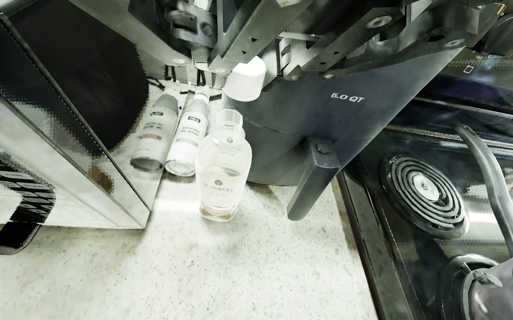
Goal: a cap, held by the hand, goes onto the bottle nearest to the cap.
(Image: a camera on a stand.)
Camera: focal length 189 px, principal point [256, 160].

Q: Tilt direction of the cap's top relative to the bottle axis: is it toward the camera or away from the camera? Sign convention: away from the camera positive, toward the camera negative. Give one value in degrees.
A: 0.0
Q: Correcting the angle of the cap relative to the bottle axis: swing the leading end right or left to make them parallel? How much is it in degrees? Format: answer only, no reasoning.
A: 1.4° right
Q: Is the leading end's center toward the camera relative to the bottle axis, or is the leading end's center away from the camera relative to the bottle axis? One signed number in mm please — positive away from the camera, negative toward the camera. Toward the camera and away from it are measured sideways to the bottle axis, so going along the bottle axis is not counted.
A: 0.8
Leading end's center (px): [241, 88]
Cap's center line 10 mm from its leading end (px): [243, 75]
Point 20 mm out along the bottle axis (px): [232, 99]
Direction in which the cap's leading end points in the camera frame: [-0.23, 0.54, 0.81]
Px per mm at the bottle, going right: 1.2
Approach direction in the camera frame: [-0.21, 0.55, 0.81]
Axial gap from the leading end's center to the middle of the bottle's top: 30.8 mm
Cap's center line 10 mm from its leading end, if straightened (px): [243, 75]
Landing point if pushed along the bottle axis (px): [236, 118]
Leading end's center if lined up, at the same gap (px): [233, 87]
